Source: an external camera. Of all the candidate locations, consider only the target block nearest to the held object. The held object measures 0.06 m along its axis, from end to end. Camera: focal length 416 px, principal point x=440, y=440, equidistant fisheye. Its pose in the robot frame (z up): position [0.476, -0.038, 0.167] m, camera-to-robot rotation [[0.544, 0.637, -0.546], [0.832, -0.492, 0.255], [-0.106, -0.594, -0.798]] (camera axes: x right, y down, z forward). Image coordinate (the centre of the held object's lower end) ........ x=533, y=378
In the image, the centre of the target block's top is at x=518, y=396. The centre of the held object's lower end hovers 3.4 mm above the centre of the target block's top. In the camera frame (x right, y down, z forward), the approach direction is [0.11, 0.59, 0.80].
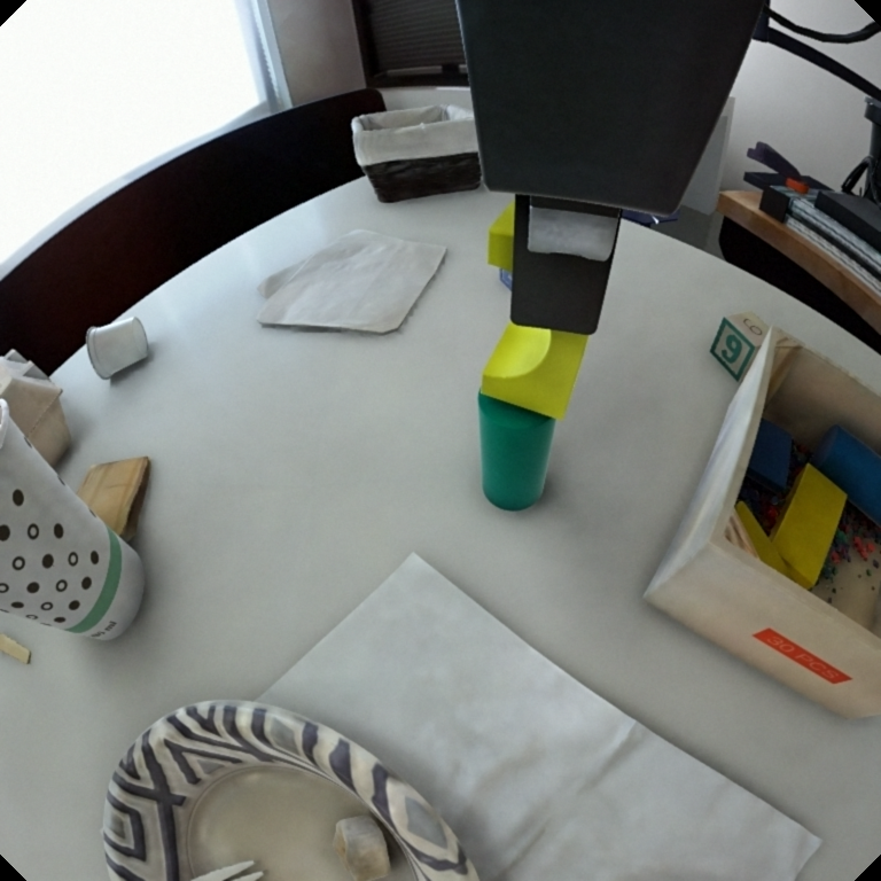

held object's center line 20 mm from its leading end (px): x=541, y=335
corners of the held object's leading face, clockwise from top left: x=507, y=341, x=581, y=363, x=562, y=421, x=480, y=394
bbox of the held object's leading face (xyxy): [480, 341, 581, 421]
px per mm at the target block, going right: 2.9
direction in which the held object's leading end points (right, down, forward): [0.04, 0.56, 0.83]
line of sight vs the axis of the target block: 43°
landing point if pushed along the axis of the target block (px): x=532, y=384
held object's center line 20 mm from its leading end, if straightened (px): x=536, y=333
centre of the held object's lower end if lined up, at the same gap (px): x=518, y=389

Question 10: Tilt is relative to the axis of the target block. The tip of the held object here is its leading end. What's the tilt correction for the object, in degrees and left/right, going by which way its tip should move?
4° right

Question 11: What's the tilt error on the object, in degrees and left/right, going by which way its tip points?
4° left

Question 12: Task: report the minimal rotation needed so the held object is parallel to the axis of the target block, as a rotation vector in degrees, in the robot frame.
[2, -4, 0]

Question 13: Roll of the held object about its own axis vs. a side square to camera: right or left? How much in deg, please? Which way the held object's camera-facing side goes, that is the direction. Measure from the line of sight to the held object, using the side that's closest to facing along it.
left, 8°

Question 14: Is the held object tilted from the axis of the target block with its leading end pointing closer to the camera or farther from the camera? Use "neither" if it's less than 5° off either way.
neither

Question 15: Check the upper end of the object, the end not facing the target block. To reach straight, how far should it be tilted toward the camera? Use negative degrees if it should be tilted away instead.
-2°

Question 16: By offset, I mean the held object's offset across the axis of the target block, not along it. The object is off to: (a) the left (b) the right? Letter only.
b

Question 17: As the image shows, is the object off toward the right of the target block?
Yes

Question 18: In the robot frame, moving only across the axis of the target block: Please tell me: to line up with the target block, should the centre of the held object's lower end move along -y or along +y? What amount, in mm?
-y, 8 mm

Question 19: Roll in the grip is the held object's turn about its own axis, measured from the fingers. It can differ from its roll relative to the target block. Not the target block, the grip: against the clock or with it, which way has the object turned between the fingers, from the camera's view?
with

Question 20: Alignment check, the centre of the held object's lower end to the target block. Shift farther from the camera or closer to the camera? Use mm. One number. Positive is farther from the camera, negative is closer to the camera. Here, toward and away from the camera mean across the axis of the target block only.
-6

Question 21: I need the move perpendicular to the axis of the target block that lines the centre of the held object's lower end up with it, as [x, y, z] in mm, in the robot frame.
[1.0, -7.7, 0.0]

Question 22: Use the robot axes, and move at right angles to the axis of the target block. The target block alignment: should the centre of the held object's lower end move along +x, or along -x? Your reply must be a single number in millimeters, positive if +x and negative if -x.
1
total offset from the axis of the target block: 8 mm
